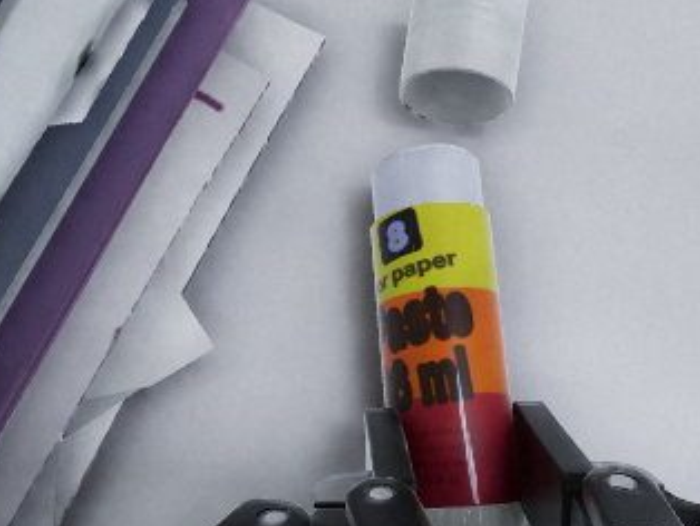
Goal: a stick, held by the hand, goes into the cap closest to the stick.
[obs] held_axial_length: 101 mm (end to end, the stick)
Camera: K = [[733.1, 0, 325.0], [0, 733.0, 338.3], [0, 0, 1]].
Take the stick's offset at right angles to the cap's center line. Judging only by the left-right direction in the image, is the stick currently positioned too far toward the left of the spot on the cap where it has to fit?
Yes

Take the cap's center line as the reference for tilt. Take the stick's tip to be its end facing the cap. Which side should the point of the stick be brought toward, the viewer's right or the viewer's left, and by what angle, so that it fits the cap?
The viewer's right, 13°

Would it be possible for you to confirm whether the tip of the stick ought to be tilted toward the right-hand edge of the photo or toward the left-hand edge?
It ought to be tilted toward the right-hand edge.

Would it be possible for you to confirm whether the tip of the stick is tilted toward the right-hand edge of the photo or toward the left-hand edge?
It is tilted toward the left-hand edge.
